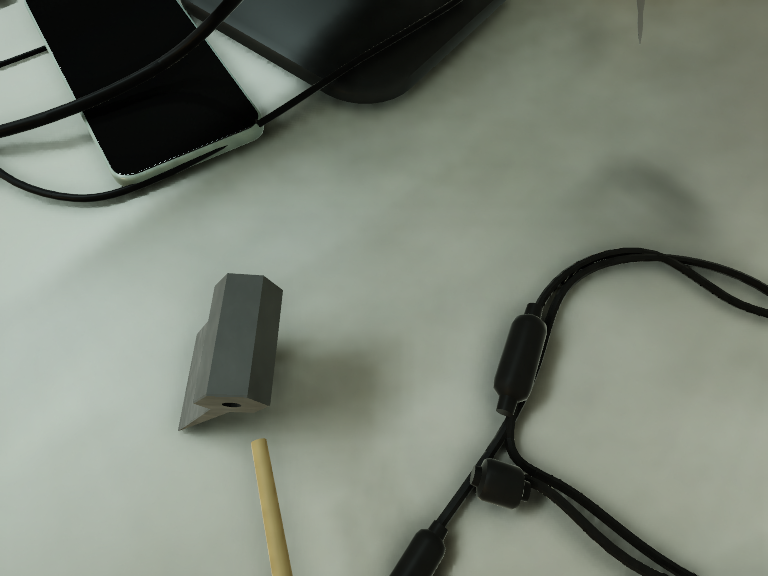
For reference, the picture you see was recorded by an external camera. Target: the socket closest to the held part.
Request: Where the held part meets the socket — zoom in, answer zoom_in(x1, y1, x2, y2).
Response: zoom_in(170, 366, 380, 576)
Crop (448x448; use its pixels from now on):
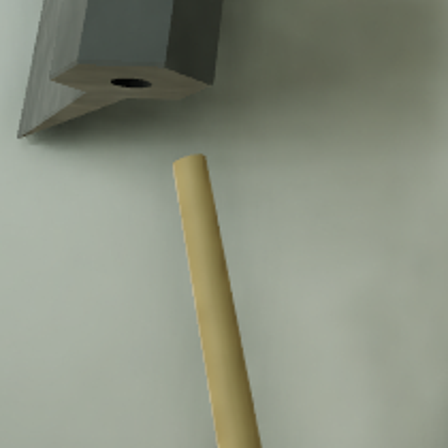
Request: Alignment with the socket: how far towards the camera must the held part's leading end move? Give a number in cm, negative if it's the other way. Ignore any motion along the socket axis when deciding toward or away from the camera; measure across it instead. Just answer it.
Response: 0.24
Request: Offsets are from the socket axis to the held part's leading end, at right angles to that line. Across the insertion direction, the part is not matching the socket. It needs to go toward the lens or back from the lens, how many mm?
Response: Toward the lens, 2.4 mm.
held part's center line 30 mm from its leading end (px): [232, 407]
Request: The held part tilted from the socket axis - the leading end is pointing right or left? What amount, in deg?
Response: left, 16 degrees
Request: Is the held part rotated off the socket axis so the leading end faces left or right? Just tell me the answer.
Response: left
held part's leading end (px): [189, 161]
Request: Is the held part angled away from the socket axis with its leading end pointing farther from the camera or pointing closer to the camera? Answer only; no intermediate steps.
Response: farther
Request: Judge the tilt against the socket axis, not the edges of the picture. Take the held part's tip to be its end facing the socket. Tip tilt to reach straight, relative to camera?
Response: 11° toward the camera.
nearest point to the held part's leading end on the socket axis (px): [121, 154]
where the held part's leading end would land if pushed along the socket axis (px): [197, 91]
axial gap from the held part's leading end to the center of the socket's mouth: 0.92 cm
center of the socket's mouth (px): [131, 83]
